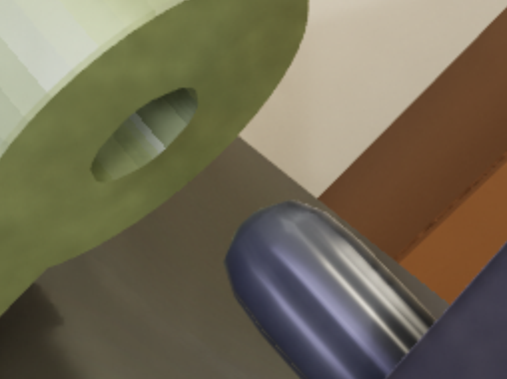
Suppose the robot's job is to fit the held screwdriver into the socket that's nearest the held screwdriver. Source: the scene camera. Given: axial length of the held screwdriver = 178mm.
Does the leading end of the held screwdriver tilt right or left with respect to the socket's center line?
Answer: left

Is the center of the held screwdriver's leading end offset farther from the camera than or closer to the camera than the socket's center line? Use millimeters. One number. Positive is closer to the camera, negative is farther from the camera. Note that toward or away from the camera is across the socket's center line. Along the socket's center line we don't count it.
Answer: 4.3

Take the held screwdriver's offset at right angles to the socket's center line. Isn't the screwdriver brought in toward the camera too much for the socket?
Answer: Yes

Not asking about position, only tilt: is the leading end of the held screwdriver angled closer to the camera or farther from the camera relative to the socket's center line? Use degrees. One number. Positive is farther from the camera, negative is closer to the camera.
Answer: -4

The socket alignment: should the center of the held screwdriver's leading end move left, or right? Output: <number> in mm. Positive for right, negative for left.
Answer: -3.1

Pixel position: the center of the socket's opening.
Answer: (145, 136)

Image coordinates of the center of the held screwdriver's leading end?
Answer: (248, 221)

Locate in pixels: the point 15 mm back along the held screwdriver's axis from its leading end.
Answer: (327, 306)

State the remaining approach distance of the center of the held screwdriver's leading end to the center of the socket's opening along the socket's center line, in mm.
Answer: 19.6 mm

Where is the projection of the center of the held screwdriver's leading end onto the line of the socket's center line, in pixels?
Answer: (235, 242)

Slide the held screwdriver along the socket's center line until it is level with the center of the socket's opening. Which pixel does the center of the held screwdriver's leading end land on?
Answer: (155, 112)
